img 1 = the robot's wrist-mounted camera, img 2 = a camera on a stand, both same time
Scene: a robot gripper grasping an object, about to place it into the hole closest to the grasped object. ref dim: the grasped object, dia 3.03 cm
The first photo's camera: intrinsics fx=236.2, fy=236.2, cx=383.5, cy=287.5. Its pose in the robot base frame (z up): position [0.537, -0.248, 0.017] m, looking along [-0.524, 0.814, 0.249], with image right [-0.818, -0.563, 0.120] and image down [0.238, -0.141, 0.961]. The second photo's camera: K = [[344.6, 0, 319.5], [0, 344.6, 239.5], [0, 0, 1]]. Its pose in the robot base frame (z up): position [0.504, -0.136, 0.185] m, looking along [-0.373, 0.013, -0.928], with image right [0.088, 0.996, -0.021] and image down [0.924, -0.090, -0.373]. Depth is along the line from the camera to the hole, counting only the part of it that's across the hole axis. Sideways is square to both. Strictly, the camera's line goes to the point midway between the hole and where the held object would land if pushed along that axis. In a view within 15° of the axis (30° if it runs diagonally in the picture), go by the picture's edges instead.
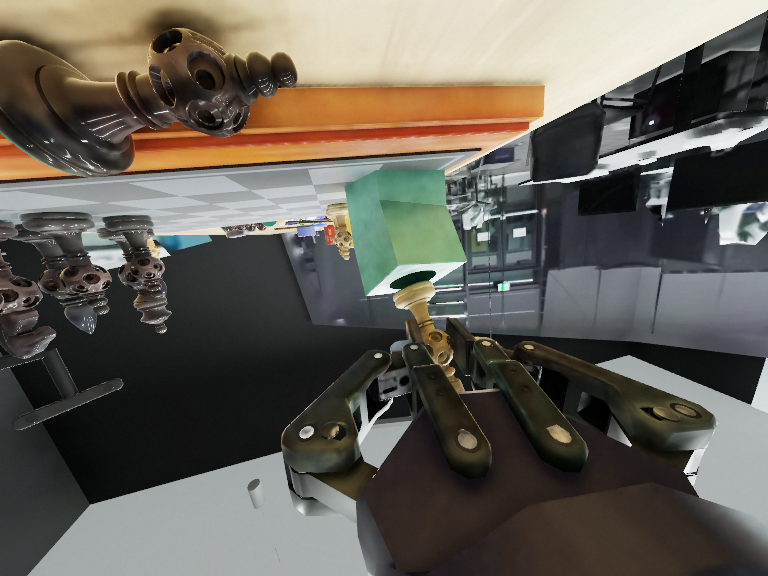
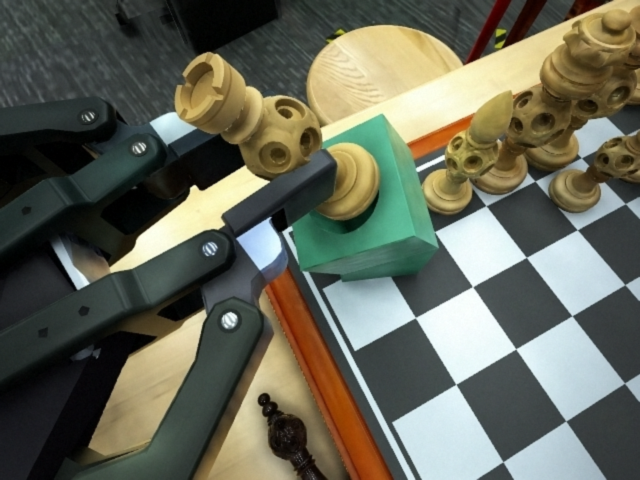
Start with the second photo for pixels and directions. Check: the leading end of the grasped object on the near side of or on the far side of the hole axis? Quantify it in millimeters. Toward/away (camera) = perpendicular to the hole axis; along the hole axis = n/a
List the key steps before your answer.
The second photo: leading end at (347, 185), hole at (340, 194)
The first photo: leading end at (411, 288), hole at (412, 280)
Let g be the gap along the axis, d the offset away from the second photo's camera, and s the offset downward in the second photo
s ≈ -4.6 mm
In the second photo it looks -0.5 mm out along the axis: 0.5 g + 0.87 d + 0.03 s = -0.5
In the first photo it looks 5.5 mm out along the axis: 0.96 g - 0.03 d - 0.27 s = 5.5
Solving: g = 4.3 mm, d = -2.9 mm
=> 2.9 mm to the near side
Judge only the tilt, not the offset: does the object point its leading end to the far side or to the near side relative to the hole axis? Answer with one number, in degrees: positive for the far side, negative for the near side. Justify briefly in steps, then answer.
If it were straight, the object would be seen about 30° from end-on
It's seen about 34° from end-on
Its back end leans 34 - 30 = 4° to the far side, so its leading end points to the near side
=> -4
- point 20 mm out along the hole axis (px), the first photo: (421, 307)
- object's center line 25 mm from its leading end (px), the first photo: (424, 321)
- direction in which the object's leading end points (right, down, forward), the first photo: [-0.32, -0.91, 0.26]
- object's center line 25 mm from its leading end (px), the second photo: (314, 162)
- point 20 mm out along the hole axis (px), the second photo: (317, 181)
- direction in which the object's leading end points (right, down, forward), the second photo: [0.53, 0.18, 0.83]
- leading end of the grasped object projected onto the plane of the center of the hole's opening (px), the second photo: (351, 187)
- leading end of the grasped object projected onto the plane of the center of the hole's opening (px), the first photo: (410, 283)
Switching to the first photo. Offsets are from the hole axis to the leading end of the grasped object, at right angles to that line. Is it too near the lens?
No
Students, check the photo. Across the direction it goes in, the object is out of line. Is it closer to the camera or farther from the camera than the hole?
Farther
